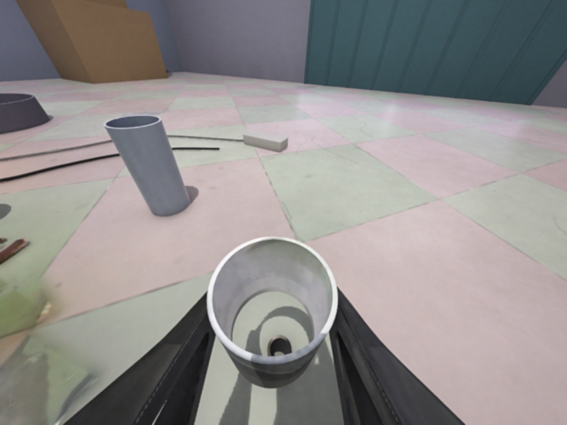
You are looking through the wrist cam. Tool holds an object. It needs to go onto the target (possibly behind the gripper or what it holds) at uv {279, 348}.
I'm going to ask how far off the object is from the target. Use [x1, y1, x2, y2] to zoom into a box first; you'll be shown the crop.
[200, 270, 340, 410]
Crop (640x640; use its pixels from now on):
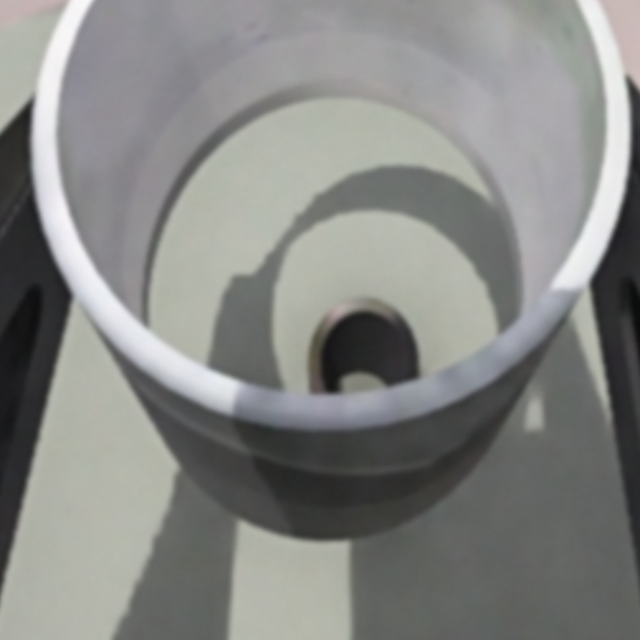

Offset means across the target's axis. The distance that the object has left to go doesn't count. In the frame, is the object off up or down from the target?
up

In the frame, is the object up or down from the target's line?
It's up from the line in the frame.

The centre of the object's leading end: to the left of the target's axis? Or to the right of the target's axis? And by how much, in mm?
left, 5 mm

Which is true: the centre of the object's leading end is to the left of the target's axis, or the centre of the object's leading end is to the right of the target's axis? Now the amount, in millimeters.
left, 5 mm

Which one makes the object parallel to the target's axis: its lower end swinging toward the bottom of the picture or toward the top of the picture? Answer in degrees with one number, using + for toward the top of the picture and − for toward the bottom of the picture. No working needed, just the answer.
-1

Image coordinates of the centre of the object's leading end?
(334, 275)

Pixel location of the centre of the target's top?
(363, 359)

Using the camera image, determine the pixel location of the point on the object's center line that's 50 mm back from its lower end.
(336, 104)

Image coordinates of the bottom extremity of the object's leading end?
(325, 542)

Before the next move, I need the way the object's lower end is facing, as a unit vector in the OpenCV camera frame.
[-0.04, 0.75, 0.66]

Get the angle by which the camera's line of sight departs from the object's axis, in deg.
17°

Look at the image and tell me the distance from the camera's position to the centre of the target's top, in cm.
17.1 cm

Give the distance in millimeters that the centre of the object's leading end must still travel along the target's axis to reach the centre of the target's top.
Can't tell exactly when looking along the axis: about 29 to 47 mm. A side view would help.

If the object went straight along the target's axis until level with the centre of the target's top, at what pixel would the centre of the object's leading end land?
(335, 349)

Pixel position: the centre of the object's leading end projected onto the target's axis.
(368, 287)
